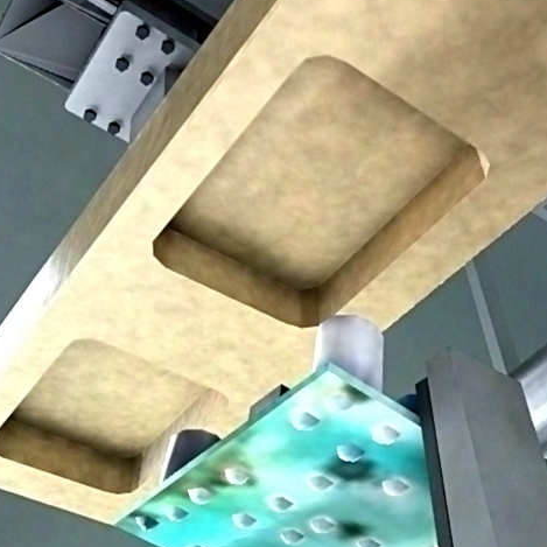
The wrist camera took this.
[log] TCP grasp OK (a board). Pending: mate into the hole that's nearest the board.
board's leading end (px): x=328, y=429
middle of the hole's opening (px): x=312, y=213
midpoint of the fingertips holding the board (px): x=321, y=471
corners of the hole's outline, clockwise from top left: x=316, y=42, x=504, y=165, x=310, y=336, x=140, y=255
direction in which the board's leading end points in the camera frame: [0.14, -0.69, 0.71]

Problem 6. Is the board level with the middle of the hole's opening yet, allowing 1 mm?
no
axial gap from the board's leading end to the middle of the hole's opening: 31.7 mm
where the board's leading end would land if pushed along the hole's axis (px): x=318, y=287
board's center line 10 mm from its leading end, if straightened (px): x=332, y=484
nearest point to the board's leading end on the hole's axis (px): x=322, y=356

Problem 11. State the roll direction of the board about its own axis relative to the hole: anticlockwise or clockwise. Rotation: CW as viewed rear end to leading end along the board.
clockwise

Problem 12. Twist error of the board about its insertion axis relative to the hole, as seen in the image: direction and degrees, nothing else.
clockwise 2°

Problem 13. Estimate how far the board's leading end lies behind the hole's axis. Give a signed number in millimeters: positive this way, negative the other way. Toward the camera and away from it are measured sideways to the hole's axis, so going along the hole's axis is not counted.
18.4

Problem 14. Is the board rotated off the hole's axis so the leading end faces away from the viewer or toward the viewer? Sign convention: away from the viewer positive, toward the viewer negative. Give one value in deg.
2

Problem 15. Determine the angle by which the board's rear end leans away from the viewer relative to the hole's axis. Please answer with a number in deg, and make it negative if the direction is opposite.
-2

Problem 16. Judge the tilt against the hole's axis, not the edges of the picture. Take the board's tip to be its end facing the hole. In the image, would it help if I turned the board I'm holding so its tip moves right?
No

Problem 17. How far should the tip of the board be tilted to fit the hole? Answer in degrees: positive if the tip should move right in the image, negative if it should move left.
-7°
